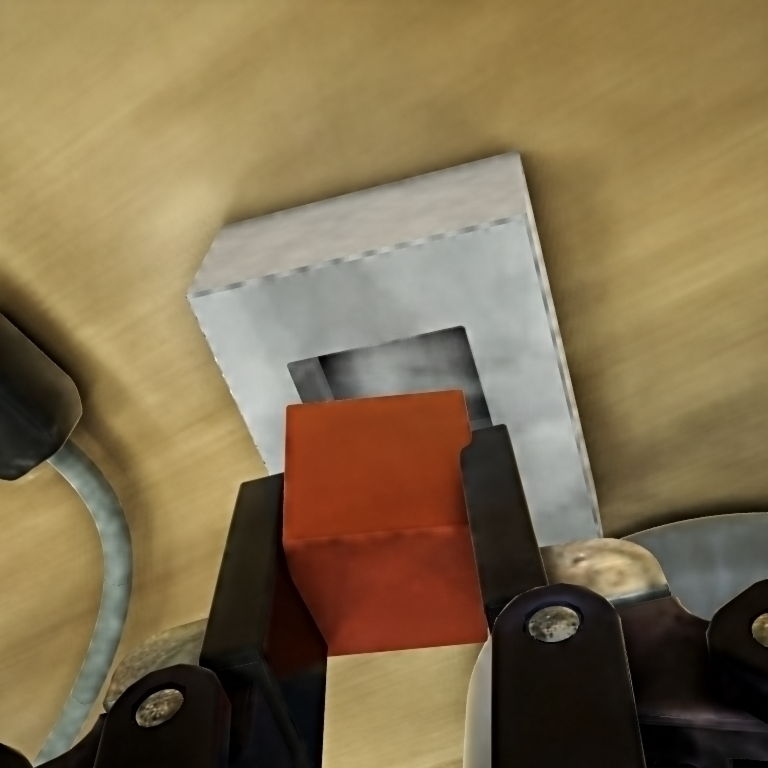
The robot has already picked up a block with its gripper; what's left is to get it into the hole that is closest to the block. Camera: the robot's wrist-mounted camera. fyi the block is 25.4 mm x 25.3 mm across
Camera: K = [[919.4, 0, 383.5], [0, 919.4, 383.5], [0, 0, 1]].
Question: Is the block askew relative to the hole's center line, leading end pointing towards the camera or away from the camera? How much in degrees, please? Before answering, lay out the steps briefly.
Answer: If it were straight, the block would be seen about 39° from end-on
It's seen about 45° from end-on
Its tail end leans 45 - 39 = 6° away from the camera, so its leading end points towards the camera
=> towards, 6°
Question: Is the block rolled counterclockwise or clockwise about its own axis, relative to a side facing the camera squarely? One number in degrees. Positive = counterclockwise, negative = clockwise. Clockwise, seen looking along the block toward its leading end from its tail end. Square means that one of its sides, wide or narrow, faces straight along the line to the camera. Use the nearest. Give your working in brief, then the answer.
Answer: Across its leading end, its midline runs from [296, 465] to [463, 450]
Square to the camera, that would run from [296, 465] to [463, 451]
So it's rolled about 1° counterclockwise
=> 1
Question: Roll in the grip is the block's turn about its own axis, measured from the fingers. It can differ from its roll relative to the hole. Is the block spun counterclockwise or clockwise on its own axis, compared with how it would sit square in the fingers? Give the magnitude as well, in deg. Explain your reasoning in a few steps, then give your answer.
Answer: Across its leading end, its midline runs from [296, 465] to [463, 450]
Square in the fingers, that would run from [300, 476] to [462, 439]
So it's rolled about 11° clockwise
=> clockwise, 11°
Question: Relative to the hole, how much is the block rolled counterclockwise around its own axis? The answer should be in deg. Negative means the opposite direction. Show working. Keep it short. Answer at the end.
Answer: Across its leading end, its midline runs from [296, 465] to [463, 450]
Matched to the hole, that would run from [301, 478] to [461, 437]
So it's rolled about 13° clockwise
=> -13
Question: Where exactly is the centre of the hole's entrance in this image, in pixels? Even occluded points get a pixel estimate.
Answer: [398, 418]
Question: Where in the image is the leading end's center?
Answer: [380, 458]
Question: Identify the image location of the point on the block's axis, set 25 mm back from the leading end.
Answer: [392, 594]
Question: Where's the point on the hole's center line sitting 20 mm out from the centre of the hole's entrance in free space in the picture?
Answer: [390, 501]
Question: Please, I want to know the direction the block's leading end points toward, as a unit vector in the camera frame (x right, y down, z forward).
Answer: [-0.06, -0.65, 0.76]
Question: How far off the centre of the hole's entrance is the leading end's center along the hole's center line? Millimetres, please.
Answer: 10.1 mm
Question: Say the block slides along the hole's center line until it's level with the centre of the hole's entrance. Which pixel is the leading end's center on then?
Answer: [385, 418]
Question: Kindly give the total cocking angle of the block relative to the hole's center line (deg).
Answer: 10°
